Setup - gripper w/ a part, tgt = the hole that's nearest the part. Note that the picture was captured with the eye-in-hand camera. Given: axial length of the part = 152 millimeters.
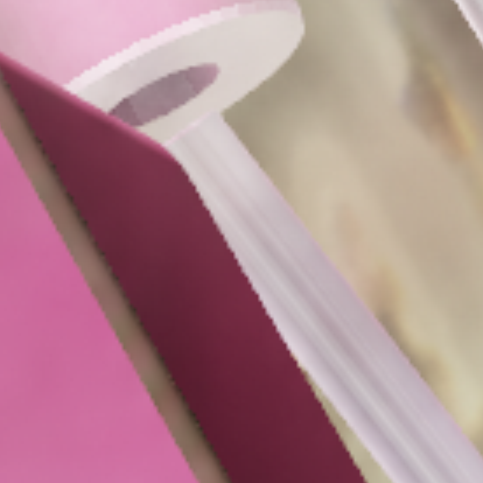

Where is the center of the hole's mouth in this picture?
[159, 98]
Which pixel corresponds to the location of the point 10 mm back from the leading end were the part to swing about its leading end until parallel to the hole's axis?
[268, 295]
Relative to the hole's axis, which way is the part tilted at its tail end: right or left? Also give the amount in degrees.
Right, 9°
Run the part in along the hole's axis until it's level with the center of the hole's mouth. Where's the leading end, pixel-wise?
[157, 94]
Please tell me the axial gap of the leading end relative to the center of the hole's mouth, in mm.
3 mm
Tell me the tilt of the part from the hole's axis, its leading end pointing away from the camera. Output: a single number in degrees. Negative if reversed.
-18
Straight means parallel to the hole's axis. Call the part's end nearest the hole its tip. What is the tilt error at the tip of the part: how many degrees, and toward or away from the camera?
18° toward the camera
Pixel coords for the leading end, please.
[179, 134]
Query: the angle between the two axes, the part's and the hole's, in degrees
20°
